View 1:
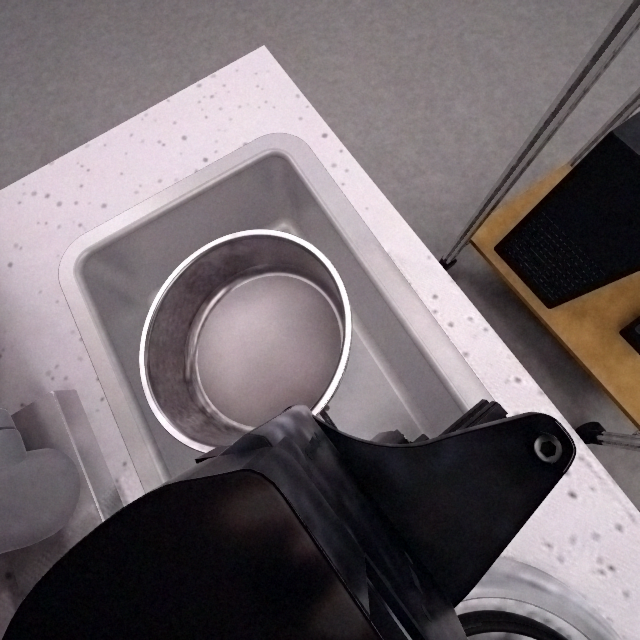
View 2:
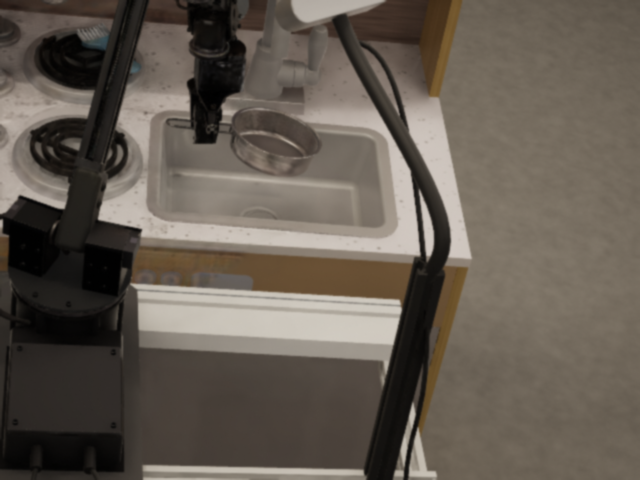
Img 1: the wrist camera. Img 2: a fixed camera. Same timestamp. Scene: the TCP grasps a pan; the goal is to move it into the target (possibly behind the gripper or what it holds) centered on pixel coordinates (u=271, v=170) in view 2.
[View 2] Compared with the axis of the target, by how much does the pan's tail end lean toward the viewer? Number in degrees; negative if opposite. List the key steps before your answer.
If it were straight, the pan would be seen about 52° from end-on
It's seen about 61° from end-on
Its tail end leans 61 - 52 = 9° away from the viewer, so its leading end points toward the viewer
=> -9

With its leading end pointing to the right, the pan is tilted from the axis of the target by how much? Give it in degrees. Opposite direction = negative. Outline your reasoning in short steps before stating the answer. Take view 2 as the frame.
Leading end at [269, 155]
20 mm back along its center line: [274, 139]
If it were straight, that would be at [271, 140]
The difference has a component of 2.7 px to the right
At about 0.96 px/mm, that's 2.7 / 0.96 = 2.8 mm
Its tail end leans asin(2.8 / 20) = 8° that way, so its leading end points to the left
=> -8

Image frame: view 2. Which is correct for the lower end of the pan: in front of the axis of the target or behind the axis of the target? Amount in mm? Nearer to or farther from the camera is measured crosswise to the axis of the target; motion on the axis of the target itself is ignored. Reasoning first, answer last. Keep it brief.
View 2: leading end at [269, 155], target at [271, 170]
View 1: leading end at [265, 346], target at [261, 349]
Let g be the gap along the axis, d the offset away from view 2's camera, and s the offset to the right in view 2
s ≈ -5.5 mm
In view 2 it looks 15.3 mm out along the axis: 0.78 g + 0.62 d = 15.3
In view 1 it looks -2.6 mm across the axis (down is positive): 0.81 d - 0.58 s = -2.6
Solving: g = 25.3 mm, d = -7.1 mm
=> In front, 7.1 mm

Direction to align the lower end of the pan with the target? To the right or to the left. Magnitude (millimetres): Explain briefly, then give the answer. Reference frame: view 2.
Leading end at [269, 155], target at [271, 170]
Gap along the axis ≈ 25.1 mm
Pushed straight in, it lands at [266, 174]
Its miss has a component of 5.2 px to the left
Scale that way ≈ 0.94 px/mm
Offset = 5.2 / 0.94 = 5.5 mm
=> Right, 5.5 mm
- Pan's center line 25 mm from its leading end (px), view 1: [242, 333]
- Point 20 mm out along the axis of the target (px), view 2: [274, 156]
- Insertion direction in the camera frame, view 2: [-0.15, 0.75, 0.65]
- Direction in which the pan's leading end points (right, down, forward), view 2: [-0.29, 0.81, 0.51]
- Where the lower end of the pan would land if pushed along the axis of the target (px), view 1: [275, 353]
